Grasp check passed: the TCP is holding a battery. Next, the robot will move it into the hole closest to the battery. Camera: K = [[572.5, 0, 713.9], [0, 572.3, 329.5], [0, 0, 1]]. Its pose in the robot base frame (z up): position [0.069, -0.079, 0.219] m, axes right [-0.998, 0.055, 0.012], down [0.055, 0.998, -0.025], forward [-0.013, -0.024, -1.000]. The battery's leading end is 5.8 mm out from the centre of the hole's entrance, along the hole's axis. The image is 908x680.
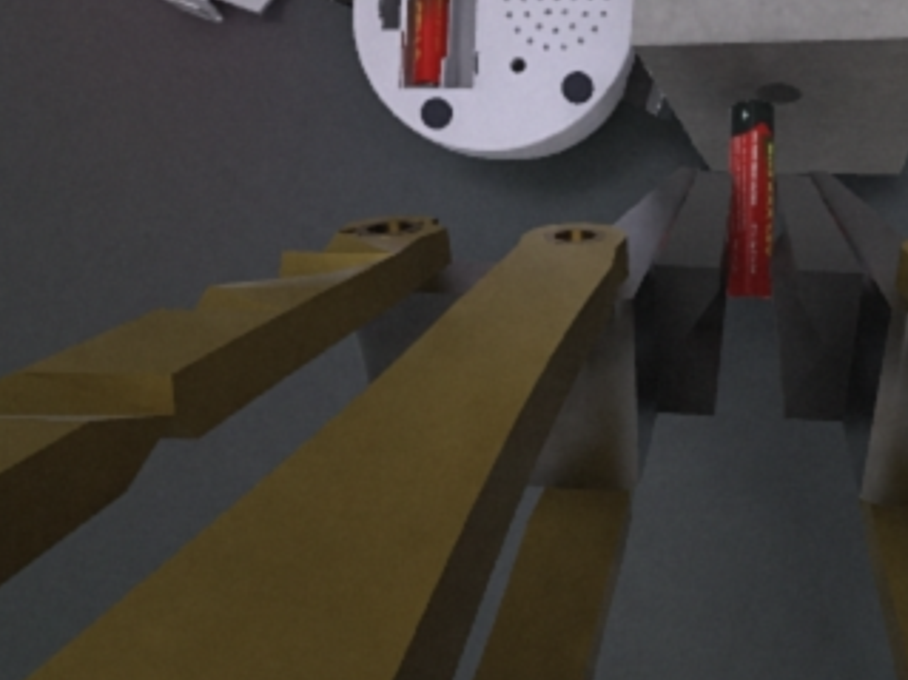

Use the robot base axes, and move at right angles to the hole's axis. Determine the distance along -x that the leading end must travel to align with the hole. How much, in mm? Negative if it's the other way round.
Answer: 6.4
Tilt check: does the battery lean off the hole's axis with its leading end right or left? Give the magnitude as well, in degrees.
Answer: left, 3.3 degrees
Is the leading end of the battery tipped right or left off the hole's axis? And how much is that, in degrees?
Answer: left, 3.3 degrees
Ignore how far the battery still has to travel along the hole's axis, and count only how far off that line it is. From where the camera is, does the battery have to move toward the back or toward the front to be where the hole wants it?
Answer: back
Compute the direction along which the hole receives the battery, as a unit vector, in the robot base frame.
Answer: [-0.13, -0.99, 0.00]
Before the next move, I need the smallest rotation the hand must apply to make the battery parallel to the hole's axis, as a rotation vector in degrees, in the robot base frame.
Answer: [3, 0, -3]
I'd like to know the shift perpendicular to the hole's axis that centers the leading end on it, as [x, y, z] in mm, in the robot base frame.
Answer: [-6.4, 0.8, -7.2]
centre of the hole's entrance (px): (778, 93)
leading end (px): (752, 103)
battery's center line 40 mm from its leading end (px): (749, 278)
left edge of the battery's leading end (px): (729, 103)
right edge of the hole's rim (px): (801, 95)
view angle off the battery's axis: 69.5 degrees
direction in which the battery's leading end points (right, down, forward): [0.01, -1.00, -0.02]
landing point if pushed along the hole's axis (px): (754, 77)
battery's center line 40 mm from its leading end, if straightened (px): (739, 277)
